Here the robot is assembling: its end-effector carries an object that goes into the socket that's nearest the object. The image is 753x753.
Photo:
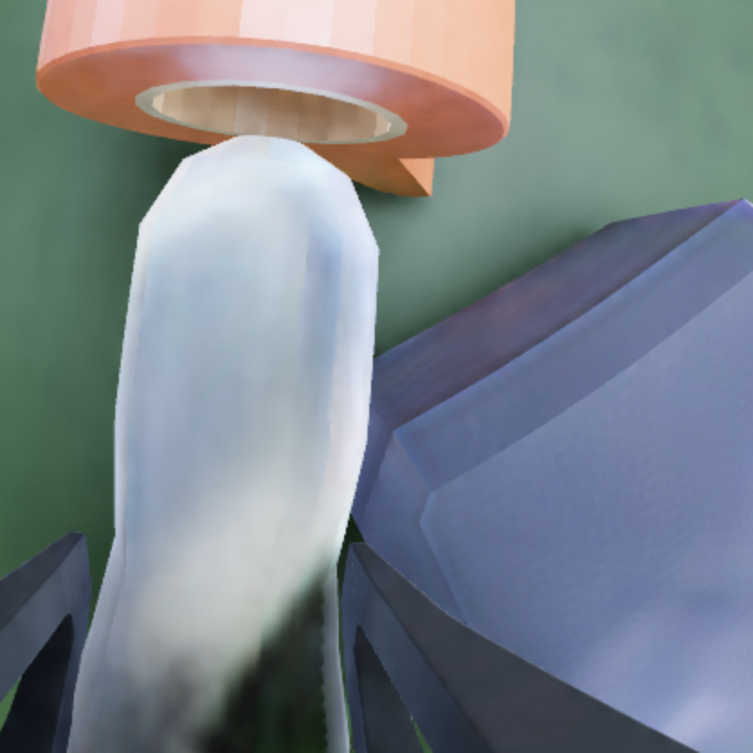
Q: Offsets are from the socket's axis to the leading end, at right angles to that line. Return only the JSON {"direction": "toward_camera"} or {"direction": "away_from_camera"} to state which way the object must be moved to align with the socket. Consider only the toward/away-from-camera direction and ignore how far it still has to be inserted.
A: {"direction": "away_from_camera"}

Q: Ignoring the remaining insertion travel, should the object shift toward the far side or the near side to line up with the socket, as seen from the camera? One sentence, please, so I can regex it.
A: It should shift toward the far side.

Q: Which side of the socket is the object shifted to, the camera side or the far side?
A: The camera side, 2.2 mm.
